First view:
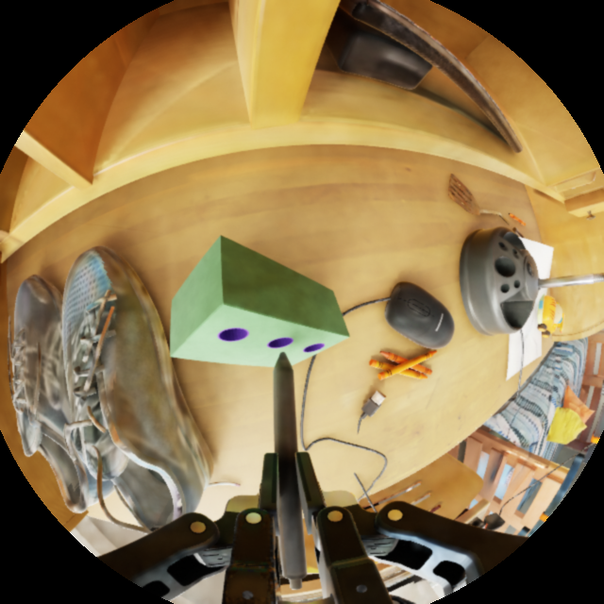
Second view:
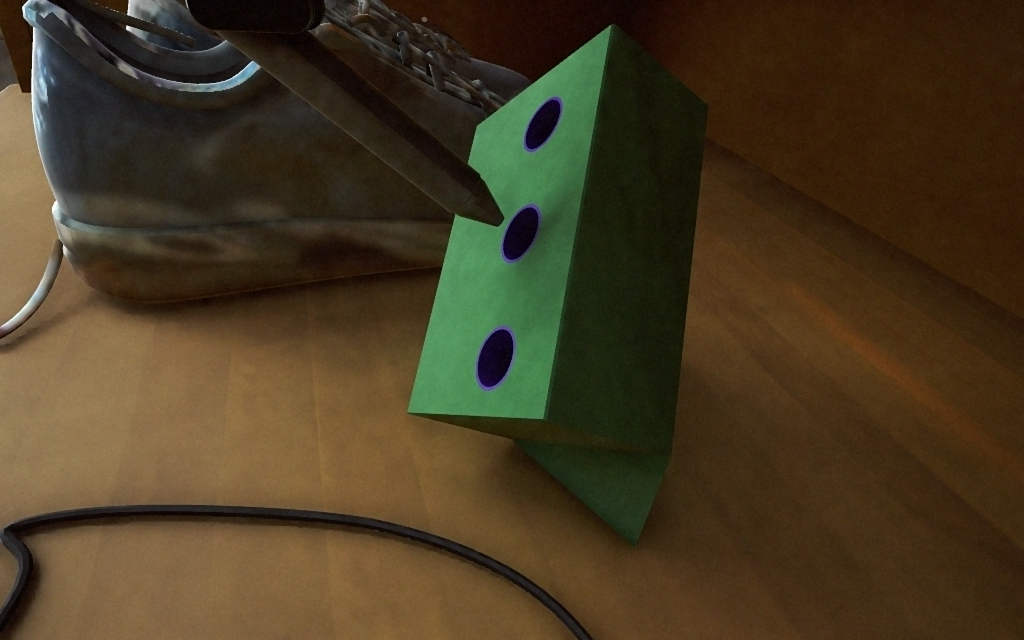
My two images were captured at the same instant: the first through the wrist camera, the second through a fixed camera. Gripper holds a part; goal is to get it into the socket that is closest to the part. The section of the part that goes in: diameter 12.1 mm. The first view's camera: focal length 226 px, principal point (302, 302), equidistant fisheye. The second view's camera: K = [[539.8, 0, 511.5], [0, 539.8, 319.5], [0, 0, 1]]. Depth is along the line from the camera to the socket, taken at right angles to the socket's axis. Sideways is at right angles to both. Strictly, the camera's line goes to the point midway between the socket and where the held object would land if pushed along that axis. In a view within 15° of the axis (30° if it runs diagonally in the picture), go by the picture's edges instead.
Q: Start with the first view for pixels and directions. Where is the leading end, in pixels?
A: (282, 352)
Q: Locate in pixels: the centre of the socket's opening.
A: (280, 343)
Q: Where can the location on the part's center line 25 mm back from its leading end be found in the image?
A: (283, 391)
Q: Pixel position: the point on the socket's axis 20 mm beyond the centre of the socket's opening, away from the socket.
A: (287, 373)
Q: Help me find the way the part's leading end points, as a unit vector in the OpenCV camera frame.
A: [-0.06, -0.77, 0.63]
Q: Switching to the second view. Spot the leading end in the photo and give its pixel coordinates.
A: (501, 222)
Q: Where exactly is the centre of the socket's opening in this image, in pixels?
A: (520, 233)
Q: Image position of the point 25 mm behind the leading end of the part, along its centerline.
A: (424, 160)
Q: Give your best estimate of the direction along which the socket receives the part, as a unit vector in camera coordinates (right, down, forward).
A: [0.79, 0.31, 0.53]
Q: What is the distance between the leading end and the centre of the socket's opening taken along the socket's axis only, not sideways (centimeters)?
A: 0.65
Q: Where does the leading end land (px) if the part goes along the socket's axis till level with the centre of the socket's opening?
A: (521, 232)
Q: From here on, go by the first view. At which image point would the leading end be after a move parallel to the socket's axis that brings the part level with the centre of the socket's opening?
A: (280, 342)
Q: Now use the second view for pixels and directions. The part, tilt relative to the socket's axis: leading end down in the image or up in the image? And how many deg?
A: 11.1° down
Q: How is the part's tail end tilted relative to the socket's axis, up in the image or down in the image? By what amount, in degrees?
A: 11.1° up
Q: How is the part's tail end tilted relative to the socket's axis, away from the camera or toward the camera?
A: away
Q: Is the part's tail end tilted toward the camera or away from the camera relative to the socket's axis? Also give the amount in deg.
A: 8.3° away
